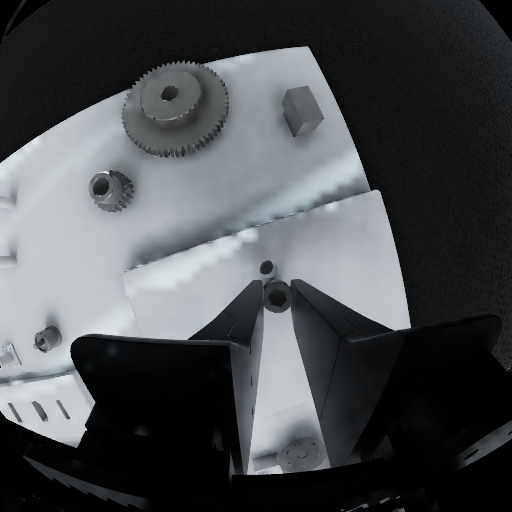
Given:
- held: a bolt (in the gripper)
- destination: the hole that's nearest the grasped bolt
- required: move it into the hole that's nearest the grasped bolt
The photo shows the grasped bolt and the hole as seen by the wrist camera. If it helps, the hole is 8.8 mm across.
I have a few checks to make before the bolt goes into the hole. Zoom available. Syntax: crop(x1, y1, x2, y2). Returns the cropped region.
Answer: crop(220, 240, 320, 340)
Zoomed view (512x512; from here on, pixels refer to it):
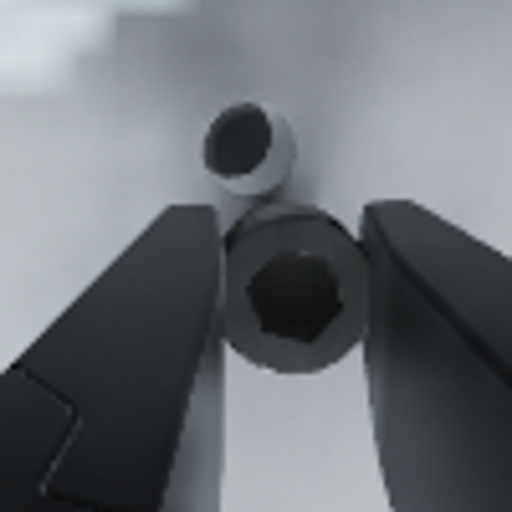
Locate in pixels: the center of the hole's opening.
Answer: [249, 148]
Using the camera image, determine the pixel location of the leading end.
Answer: [270, 243]
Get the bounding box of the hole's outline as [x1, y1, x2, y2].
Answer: [203, 103, 294, 194]
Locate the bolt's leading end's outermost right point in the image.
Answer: [312, 243]
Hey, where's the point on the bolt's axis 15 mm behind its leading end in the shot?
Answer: [282, 268]
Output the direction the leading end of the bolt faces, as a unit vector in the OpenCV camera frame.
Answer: [0.00, -0.02, 1.00]
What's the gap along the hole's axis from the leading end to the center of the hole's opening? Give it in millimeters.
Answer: Hard to tell from nearly end-on: roughly 0 to 10 mm. A look from the side would help.
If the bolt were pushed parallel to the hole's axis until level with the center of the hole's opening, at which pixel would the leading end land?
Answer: [269, 242]
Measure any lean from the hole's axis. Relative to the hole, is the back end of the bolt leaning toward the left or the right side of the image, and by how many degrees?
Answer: Toward the left side, 5 degrees
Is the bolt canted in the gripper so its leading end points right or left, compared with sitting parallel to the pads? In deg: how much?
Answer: 1° right
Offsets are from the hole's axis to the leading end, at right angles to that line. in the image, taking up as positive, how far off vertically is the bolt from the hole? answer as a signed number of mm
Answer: -9.3 mm
